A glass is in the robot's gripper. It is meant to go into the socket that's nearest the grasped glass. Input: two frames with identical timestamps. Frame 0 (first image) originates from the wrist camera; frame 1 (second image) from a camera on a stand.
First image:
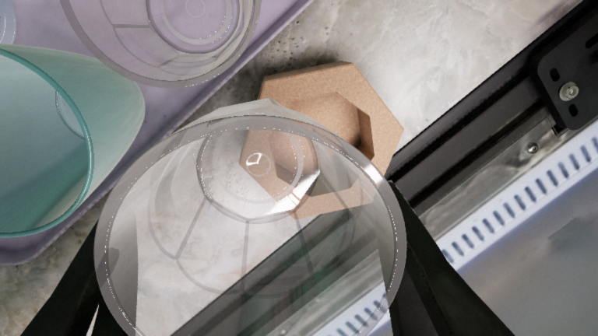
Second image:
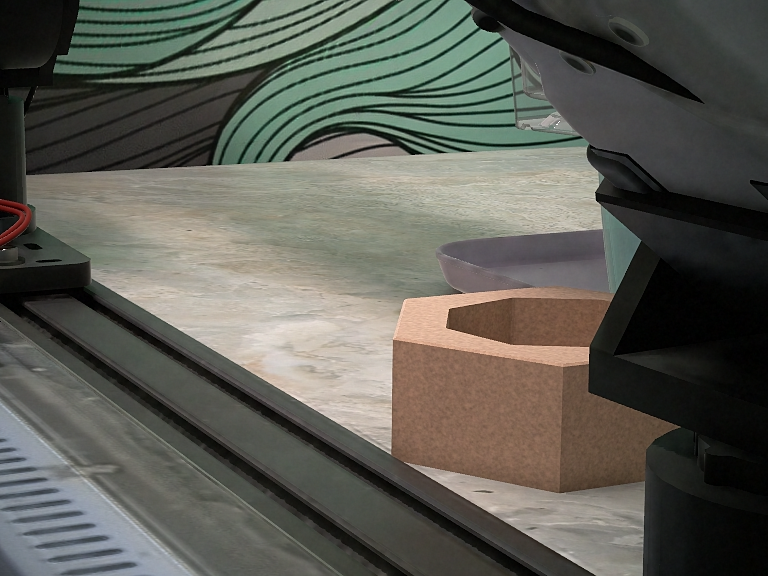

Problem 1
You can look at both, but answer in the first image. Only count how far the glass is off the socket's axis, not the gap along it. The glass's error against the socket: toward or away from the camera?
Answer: Toward
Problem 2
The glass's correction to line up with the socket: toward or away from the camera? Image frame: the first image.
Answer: Away
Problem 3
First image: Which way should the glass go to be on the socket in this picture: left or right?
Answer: right
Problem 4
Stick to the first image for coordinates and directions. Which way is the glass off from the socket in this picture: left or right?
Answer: left
